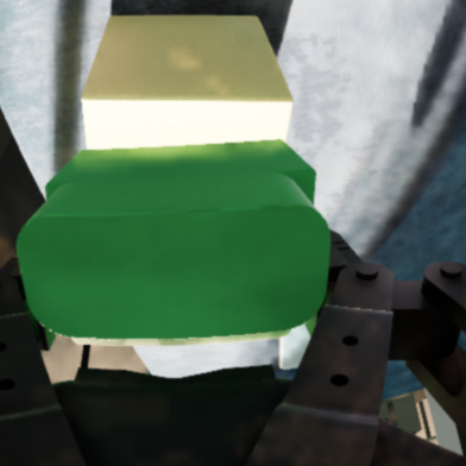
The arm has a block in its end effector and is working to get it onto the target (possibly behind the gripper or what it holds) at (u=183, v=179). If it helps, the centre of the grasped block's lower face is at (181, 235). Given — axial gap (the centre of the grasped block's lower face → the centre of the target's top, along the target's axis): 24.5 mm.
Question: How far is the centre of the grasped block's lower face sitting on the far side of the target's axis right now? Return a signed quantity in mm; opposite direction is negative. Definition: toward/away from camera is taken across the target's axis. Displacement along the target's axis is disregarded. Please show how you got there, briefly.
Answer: Leading end at (181, 235), target at (183, 179)
Gap along the axis ≈ 24.5 mm
Pushed straight on, it lands at (182, 185)
Its miss has a component of 5.9 px further from the camera
Scale that way ≈ 1.95 px/mm
Offset = 5.9 / 1.95 = 3.0 mm
So: 3.0

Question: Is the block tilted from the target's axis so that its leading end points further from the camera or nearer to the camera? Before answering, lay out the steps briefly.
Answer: If it were straight, the block would be seen about 51° from end-on
It's seen about 25° from end-on
Its tail end leans 51 - 25 = 26° nearer to the camera, so its leading end points further from the camera
So: Further

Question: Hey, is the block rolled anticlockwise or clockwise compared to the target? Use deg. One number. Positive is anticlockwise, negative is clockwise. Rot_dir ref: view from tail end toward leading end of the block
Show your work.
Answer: Across its leading end, its midline runs from (80, 237) to (282, 228)
Matched to the target, that would run from (80, 231) to (282, 234)
So it's rolled about 4° anticlockwise
So: 4

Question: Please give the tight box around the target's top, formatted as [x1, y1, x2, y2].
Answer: [73, 95, 295, 239]

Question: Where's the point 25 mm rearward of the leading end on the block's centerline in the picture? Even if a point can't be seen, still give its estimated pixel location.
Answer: (180, 273)
